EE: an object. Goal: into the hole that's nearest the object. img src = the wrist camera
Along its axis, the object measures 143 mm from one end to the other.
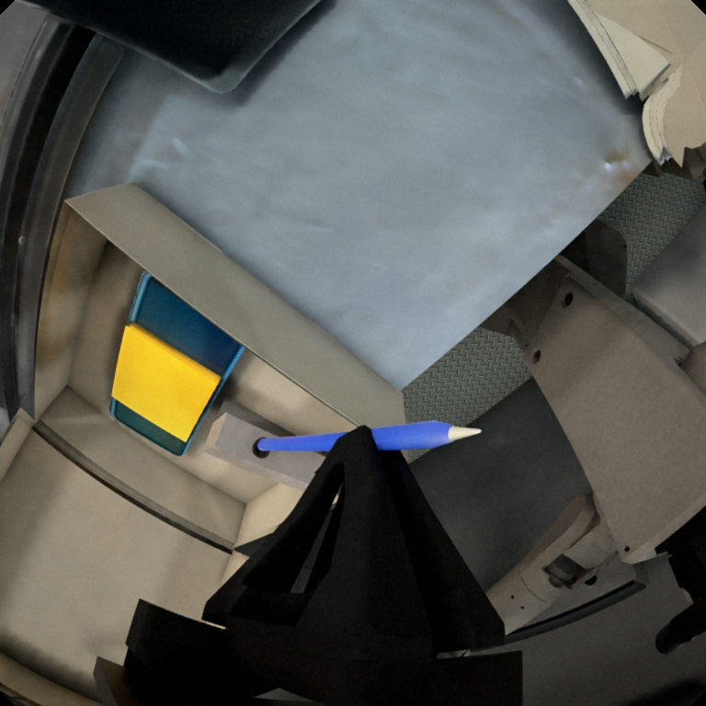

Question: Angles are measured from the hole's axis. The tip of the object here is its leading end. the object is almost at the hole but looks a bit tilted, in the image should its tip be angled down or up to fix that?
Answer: its tip should be angled down.
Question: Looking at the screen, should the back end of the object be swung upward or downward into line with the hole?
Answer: upward
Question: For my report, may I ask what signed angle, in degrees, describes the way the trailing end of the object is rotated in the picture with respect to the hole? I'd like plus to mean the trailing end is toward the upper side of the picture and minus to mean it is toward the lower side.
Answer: -7°
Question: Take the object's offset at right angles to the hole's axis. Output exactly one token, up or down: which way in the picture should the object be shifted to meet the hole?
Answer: down
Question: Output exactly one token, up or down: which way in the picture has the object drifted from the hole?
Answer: up
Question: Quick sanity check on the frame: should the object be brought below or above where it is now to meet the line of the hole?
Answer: Below
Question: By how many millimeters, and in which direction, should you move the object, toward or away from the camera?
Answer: 3.8 mm away from the camera
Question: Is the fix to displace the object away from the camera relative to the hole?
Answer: Yes
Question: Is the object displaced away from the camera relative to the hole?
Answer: No
